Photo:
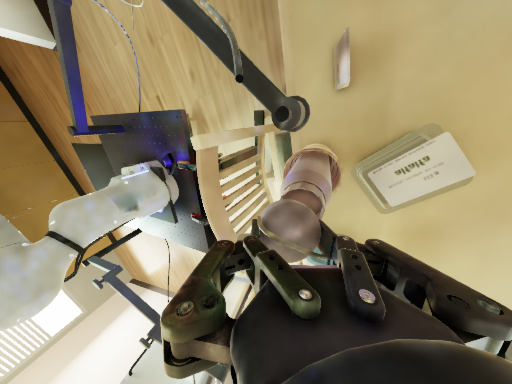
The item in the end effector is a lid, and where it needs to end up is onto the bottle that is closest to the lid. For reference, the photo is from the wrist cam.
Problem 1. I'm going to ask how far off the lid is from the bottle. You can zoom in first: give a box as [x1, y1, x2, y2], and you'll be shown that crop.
[240, 160, 350, 270]
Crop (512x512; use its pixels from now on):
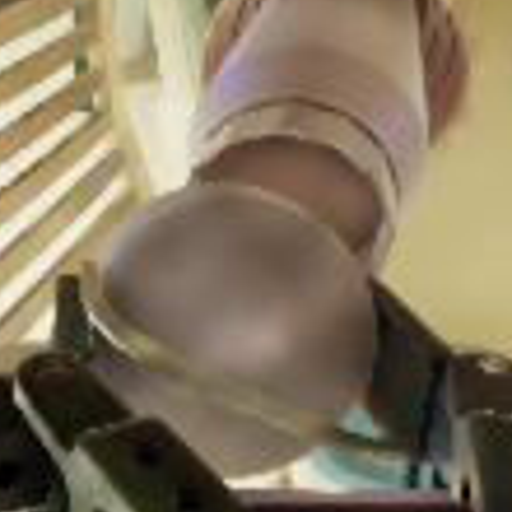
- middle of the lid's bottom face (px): (213, 312)
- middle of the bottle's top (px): (281, 224)
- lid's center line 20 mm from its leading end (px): (235, 349)
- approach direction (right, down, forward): [0.38, -0.40, 0.83]
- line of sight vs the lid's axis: 23.9°
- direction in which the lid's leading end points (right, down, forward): [-0.02, -0.14, 0.99]
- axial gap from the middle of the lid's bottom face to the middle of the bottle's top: 34.2 mm
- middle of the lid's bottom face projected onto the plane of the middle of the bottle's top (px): (241, 235)

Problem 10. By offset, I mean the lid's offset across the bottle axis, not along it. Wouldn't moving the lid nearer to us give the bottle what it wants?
Yes

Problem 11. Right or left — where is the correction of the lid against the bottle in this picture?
Right

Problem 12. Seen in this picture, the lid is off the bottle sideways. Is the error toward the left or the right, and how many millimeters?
Toward the left, 8.7 mm

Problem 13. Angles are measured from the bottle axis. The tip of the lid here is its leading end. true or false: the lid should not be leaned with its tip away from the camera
true

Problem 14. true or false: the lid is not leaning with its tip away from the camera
false
